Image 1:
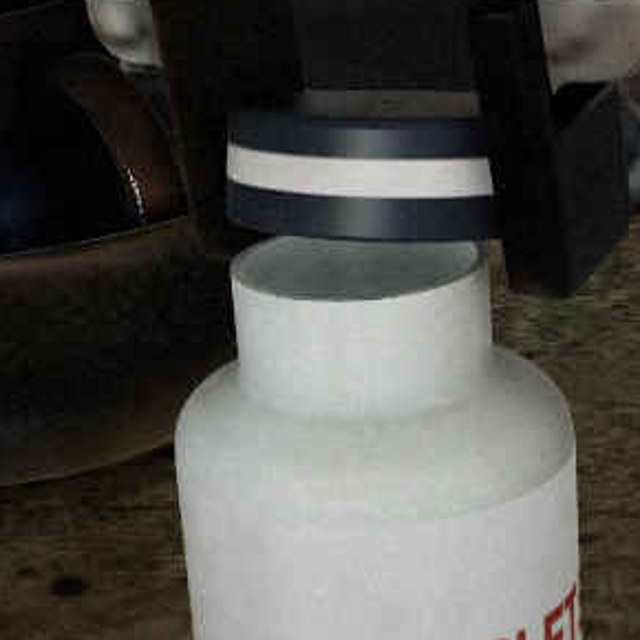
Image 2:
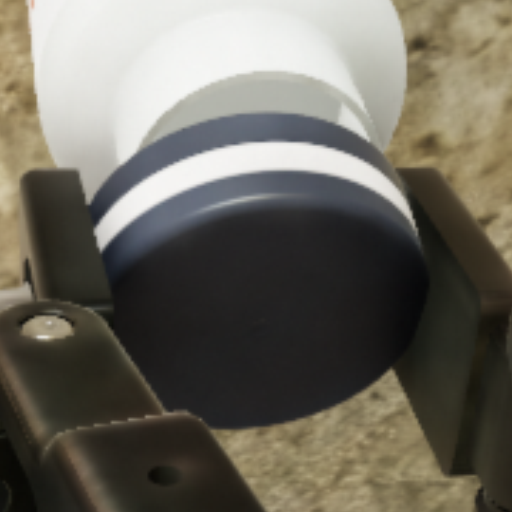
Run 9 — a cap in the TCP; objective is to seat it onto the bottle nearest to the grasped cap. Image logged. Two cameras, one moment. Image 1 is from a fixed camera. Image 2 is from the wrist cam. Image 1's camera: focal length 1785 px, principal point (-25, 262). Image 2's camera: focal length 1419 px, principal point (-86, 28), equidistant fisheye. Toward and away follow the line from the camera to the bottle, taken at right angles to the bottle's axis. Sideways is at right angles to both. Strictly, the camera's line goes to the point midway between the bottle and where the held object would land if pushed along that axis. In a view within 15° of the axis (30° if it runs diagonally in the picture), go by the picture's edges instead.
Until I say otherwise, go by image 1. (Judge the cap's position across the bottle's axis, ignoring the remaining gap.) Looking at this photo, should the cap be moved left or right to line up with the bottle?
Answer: It should be moved left.
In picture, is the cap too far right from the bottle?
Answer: Yes
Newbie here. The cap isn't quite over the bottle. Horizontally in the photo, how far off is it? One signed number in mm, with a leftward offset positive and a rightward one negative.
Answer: -3.8 mm
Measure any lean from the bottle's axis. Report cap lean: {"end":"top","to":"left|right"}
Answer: {"end":"top","to":"right"}
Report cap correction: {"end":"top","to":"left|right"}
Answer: {"end":"top","to":"left"}
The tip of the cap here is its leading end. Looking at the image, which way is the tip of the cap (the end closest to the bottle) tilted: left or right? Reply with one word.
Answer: left
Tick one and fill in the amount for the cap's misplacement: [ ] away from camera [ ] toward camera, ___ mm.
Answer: Away from camera, 2.8 mm
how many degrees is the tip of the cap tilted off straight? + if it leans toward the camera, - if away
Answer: +8°
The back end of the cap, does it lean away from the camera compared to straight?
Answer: Yes
